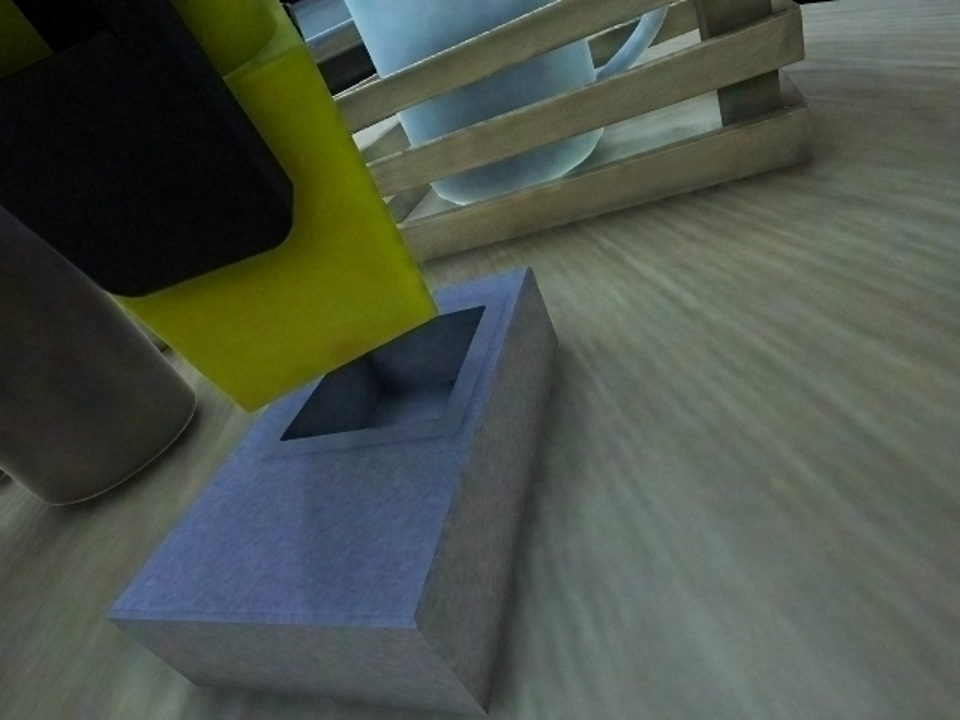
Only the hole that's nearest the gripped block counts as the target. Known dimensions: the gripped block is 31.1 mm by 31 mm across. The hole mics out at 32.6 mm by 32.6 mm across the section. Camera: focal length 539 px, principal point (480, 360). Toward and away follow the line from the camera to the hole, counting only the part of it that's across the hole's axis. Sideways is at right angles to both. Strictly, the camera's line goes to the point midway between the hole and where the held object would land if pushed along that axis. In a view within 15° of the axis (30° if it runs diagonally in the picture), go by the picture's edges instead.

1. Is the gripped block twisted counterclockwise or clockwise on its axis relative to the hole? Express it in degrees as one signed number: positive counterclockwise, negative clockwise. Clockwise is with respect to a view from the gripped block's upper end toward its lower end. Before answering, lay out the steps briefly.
Across its lower end, its midline runs from (235, 344) to (408, 256)
Matched to the hole, that would run from (243, 308) to (411, 291)
So it's rolled about 31° counterclockwise
So: +31
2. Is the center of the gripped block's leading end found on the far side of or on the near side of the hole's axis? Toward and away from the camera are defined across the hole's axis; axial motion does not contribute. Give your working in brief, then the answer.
Lower end at (323, 300), hole at (388, 369)
Gap along the axis ≈ 18.7 mm
Pushed straight in, it lands at (376, 387)
Its miss has a component of 9.8 px to the near side
Scale that way ≈ 2.53 px/mm
Offset = 9.8 / 2.53 = 3.9 mm
So: Near side
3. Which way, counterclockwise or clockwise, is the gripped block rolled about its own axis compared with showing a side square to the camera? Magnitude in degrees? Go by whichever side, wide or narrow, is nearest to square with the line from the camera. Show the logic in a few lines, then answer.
Across its lower end, its midline runs from (235, 344) to (408, 256)
Square to the camera, that would run from (239, 355) to (401, 247)
So it's rolled about 11° clockwise
So: 11° clockwise
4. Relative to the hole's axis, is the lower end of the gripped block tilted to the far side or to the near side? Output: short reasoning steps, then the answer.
If it were straight, the gripped block would be seen about 72° from end-on
It's seen about 54° from end-on
Its upper end leans 72 - 54 = 18° to the near side, so its lower end points to the far side
So: Far side
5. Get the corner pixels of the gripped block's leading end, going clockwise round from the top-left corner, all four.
(227, 288), (383, 210), (440, 314), (246, 415)
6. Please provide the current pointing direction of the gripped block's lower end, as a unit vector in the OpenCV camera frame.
[0.27, 0.59, 0.76]
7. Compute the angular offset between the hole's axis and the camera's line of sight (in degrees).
63
